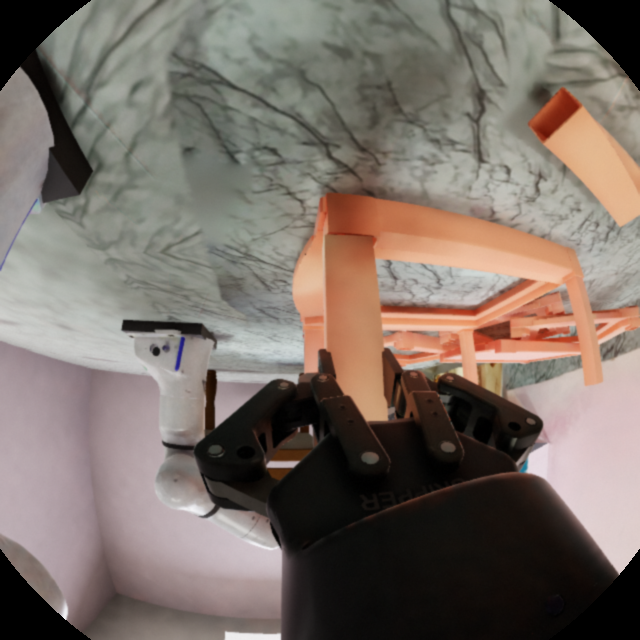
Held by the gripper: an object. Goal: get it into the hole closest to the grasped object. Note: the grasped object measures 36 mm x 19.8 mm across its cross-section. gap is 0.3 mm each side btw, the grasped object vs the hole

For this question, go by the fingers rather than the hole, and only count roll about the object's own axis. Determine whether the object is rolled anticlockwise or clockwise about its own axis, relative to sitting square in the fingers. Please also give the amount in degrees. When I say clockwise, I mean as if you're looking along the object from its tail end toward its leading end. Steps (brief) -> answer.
Across its leading end, its midline runs from [322, 242] to [370, 243]
Square in the fingers, that would run from [322, 242] to [370, 243]
So it's rolled about 0°
Answer: 0 degrees
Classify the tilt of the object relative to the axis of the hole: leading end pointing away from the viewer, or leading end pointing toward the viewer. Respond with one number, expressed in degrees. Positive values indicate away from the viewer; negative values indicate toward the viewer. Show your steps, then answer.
If it were straight, the object would be seen about 57° from end-on
It's seen about 55° from end-on
Its tail end leans 57 - 55 = 2° toward the viewer, so its leading end points away from the viewer
Answer: 2
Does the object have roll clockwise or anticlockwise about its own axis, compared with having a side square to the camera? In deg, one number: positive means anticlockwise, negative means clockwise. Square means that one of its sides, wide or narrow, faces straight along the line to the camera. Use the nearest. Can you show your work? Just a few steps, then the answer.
Across its leading end, its midline runs from [322, 242] to [370, 243]
Square to the camera, that would run from [323, 244] to [370, 241]
So it's rolled about 10° clockwise
Answer: -10
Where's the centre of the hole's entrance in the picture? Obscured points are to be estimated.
[351, 242]
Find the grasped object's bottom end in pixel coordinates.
[346, 242]
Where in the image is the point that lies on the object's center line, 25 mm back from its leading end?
[348, 271]
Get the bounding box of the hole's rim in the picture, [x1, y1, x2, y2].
[325, 233, 378, 251]
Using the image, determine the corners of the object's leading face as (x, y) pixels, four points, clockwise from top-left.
[323, 234], [372, 236], [367, 250], [322, 249]
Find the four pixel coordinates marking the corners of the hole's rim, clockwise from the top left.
[329, 233], [378, 237], [371, 251], [325, 248]
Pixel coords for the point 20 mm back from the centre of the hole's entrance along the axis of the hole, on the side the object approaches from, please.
[353, 265]
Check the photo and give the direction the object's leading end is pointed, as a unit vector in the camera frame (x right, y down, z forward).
[-0.01, -0.95, 0.32]
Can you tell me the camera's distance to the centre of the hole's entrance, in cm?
20.9 cm
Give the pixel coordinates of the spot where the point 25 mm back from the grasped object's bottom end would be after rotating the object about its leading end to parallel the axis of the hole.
[348, 272]
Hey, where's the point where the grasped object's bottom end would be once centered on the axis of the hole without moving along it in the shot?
[351, 243]
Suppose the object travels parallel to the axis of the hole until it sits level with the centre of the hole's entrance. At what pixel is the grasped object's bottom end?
[346, 241]
